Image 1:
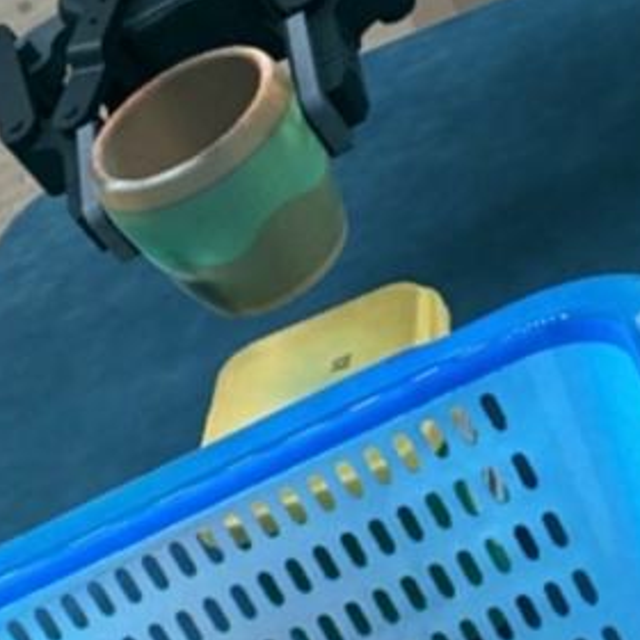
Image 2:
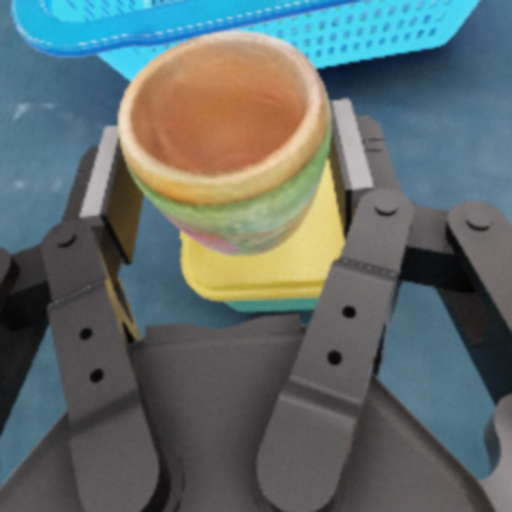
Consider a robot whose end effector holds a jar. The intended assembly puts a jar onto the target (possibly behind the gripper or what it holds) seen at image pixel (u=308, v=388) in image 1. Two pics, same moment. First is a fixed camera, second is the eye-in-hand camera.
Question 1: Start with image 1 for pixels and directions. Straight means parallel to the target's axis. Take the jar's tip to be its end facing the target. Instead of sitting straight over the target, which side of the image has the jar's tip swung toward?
Right

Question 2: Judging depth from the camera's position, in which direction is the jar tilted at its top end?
Toward the camera's position

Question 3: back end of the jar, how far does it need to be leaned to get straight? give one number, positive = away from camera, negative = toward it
+8°

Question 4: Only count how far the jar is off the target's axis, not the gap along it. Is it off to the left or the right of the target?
right

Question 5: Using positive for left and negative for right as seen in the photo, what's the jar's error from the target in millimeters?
-10.6 mm

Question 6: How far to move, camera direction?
17.1 mm toward the camera.

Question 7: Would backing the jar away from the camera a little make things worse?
Yes

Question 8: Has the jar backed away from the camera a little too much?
Yes
